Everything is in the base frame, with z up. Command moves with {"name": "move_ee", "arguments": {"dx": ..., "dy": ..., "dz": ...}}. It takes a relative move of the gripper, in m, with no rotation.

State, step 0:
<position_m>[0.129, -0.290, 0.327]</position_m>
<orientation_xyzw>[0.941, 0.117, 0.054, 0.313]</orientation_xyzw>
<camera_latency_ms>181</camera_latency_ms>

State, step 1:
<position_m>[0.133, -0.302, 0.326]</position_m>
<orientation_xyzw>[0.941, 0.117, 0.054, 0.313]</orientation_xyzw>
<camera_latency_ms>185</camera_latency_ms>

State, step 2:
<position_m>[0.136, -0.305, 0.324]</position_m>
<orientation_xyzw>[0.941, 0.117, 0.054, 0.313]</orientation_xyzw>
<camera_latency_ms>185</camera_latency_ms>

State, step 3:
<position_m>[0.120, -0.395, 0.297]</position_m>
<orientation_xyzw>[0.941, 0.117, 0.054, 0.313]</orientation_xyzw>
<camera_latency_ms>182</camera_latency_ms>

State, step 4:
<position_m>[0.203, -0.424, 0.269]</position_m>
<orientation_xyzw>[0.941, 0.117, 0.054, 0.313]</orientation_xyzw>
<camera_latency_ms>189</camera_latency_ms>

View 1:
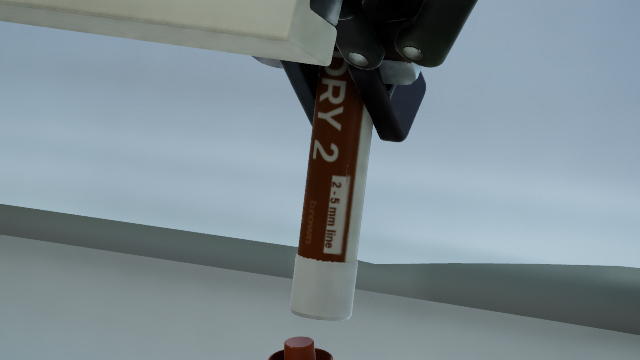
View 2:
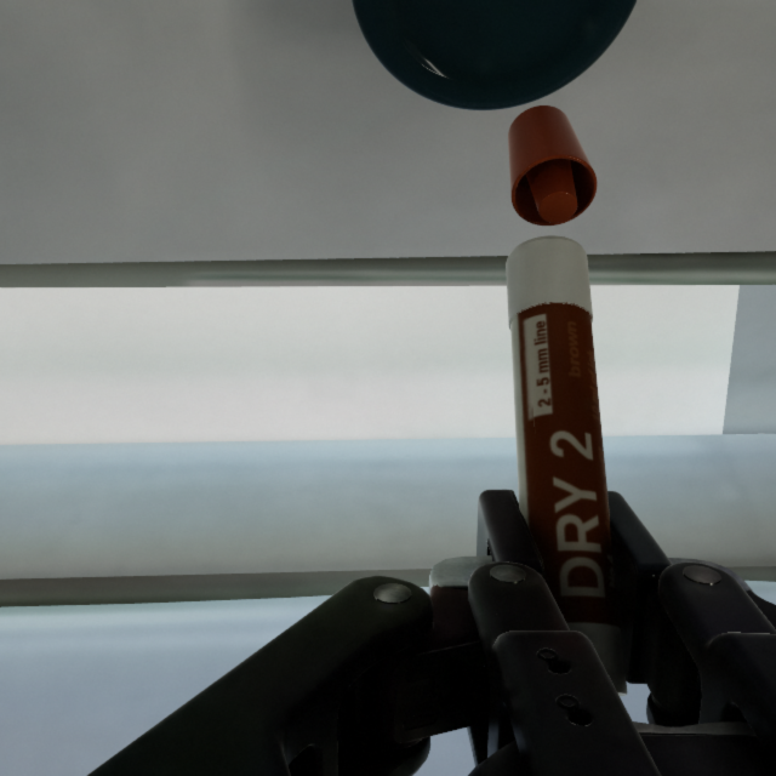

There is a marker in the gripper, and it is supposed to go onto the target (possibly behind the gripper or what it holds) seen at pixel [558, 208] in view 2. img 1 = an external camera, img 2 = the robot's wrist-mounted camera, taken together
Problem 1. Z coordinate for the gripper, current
0.269 m
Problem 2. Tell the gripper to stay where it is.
{"name": "move_ee", "arguments": {"dx": 0.000, "dy": 0.000, "dz": 0.000}}
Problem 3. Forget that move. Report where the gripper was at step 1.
[0.133, -0.302, 0.326]
